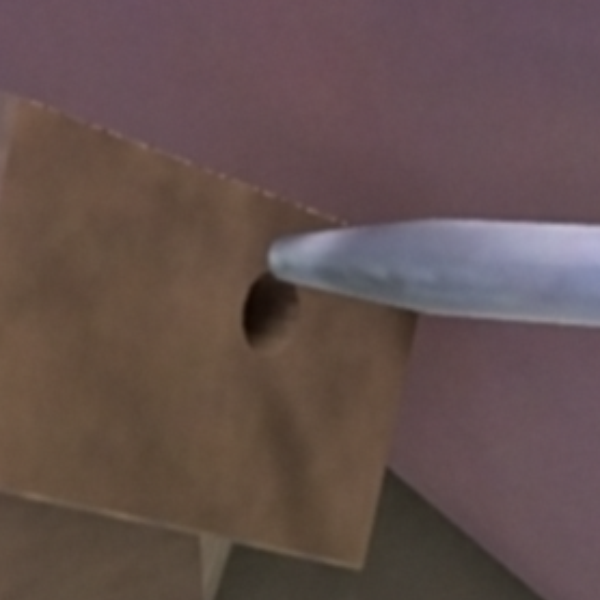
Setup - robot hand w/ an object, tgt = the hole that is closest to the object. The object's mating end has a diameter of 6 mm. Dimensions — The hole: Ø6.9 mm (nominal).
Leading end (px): [283, 258]
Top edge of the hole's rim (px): [277, 269]
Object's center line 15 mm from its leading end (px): [431, 263]
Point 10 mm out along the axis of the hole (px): [366, 329]
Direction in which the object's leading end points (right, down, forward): [-0.75, -0.17, 0.64]
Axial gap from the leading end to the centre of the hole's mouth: 6.6 mm
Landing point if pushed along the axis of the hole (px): [219, 249]
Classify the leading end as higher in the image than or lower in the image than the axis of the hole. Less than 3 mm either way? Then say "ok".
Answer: Higher
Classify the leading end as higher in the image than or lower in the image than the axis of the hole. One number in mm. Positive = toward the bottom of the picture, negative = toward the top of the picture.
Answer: -4.3
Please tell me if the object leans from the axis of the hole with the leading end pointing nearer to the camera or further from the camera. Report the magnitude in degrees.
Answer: 4 deg further
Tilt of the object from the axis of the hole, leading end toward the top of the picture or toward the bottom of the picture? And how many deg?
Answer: 4 deg down
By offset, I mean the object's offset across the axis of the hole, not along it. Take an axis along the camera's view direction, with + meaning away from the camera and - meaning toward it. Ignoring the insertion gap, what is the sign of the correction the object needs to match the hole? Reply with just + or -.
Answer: +
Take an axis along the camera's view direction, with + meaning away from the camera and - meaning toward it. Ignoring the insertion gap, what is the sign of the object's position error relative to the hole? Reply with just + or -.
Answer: -
